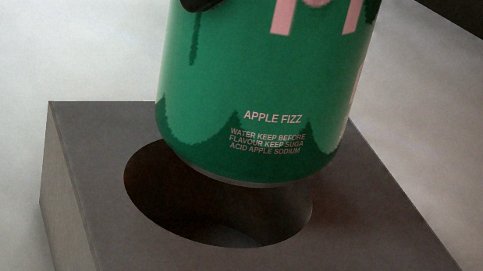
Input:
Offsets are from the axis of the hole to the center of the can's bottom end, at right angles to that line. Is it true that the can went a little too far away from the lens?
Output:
Yes
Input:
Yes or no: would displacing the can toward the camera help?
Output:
Yes
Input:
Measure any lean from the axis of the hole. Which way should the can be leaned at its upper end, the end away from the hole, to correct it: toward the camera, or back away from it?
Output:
Back away from it
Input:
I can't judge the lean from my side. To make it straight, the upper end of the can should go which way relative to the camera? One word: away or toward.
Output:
away
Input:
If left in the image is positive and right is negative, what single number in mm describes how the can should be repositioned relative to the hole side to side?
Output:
+4 mm
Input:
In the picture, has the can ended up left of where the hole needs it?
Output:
No
